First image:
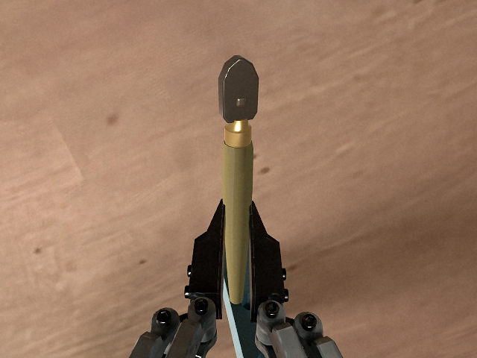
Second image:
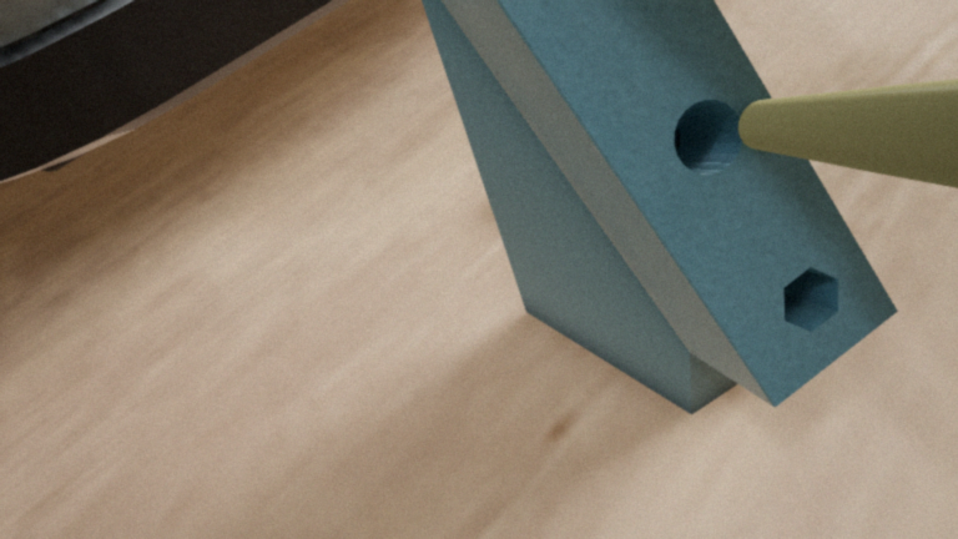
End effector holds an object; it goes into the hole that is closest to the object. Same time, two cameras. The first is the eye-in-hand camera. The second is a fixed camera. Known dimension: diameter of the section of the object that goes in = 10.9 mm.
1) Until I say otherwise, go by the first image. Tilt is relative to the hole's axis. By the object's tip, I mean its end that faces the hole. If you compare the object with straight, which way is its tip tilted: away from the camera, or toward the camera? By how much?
Toward the camera, 3.9 degrees
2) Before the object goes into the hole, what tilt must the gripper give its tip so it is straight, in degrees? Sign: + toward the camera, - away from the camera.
-3.9°
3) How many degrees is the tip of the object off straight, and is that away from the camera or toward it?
3.9°, toward the camera
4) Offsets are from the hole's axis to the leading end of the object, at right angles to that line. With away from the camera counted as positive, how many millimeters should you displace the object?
-1.6 mm
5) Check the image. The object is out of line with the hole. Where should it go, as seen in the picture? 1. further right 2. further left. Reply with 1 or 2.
1
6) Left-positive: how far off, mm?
9.6 mm
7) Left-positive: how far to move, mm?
-9.6 mm
